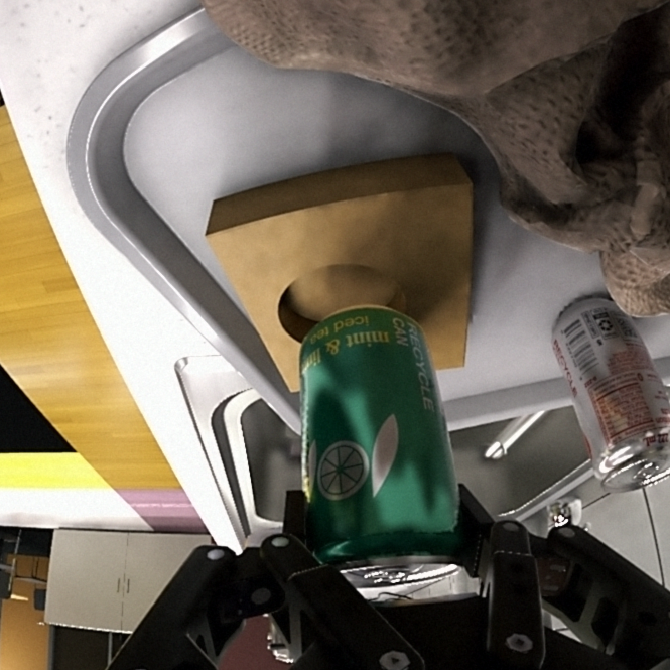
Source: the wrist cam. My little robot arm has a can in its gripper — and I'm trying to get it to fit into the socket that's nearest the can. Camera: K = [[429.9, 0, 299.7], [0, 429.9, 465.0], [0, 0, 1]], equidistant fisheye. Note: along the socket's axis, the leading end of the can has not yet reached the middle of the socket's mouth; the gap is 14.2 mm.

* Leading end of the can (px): [362, 339]
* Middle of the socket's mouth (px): [342, 312]
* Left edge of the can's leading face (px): [310, 345]
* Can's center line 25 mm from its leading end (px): [368, 384]
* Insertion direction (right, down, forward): [-0.02, -0.92, 0.40]
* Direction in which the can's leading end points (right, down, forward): [-0.03, -0.92, 0.40]
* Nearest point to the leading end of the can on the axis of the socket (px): [344, 335]
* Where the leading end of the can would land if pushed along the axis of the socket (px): [359, 316]

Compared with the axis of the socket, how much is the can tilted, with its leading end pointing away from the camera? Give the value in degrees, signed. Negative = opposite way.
0

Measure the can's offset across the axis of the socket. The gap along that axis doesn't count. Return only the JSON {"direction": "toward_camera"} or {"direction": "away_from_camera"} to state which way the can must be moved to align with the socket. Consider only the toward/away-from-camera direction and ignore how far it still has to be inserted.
{"direction": "toward_camera"}

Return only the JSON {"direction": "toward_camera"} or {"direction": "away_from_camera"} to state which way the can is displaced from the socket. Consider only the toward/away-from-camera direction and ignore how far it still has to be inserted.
{"direction": "away_from_camera"}

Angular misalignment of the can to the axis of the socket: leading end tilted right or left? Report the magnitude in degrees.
0 deg
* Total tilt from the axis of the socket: 0 deg
